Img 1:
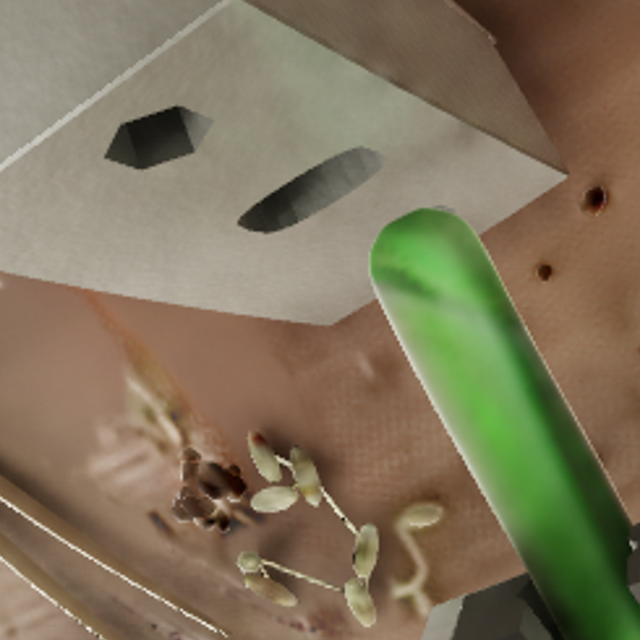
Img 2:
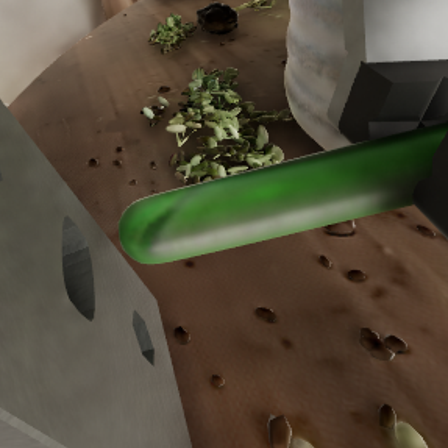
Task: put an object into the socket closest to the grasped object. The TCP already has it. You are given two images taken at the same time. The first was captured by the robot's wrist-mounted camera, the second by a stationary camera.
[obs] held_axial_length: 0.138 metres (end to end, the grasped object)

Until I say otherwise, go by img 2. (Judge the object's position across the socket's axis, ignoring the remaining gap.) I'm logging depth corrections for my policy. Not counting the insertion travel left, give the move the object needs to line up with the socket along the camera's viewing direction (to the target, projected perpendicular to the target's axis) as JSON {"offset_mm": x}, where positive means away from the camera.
{"offset_mm": -9.5}

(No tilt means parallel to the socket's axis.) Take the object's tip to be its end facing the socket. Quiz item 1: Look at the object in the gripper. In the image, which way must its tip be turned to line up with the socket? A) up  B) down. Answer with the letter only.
B

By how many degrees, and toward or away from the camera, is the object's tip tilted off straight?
3 degrees, toward the camera.

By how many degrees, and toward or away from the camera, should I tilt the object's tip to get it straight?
3 degrees, away from the camera.

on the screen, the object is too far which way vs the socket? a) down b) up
b

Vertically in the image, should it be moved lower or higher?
Lower

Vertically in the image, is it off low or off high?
High
